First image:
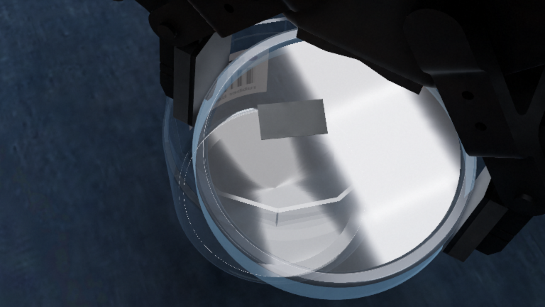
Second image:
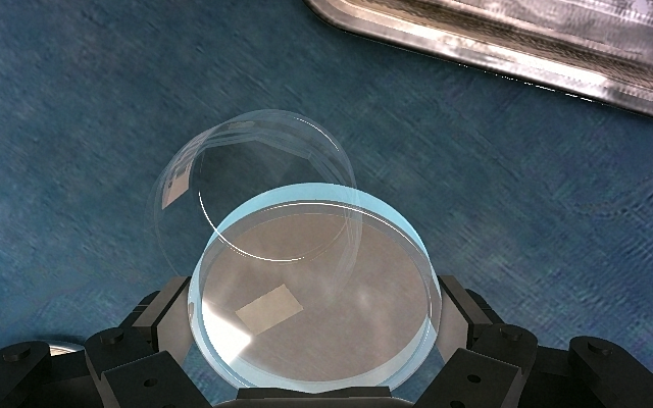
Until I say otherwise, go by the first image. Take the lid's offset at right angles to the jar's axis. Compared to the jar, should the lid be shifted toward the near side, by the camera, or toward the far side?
Toward the far side, 23.2 mm.
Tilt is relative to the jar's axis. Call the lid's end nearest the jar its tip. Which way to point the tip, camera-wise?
Toward the camera.
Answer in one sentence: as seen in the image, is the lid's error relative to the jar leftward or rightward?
Its error is rightward.
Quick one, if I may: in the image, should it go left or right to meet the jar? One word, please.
left
